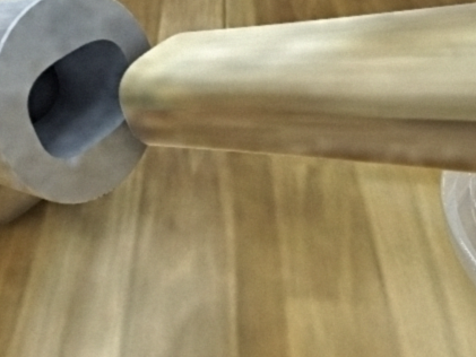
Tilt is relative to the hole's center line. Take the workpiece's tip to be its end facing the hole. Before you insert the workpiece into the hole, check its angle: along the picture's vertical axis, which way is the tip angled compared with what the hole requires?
Down

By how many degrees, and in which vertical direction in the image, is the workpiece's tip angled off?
3° down

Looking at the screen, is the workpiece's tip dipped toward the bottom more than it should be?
Yes

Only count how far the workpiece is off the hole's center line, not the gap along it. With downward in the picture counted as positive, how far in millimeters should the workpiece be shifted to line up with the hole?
+3.4 mm

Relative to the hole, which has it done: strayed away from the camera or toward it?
away

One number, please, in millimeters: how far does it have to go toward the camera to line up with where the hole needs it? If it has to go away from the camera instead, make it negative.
+14.8 mm

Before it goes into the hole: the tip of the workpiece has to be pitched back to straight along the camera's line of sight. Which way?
Toward the lens
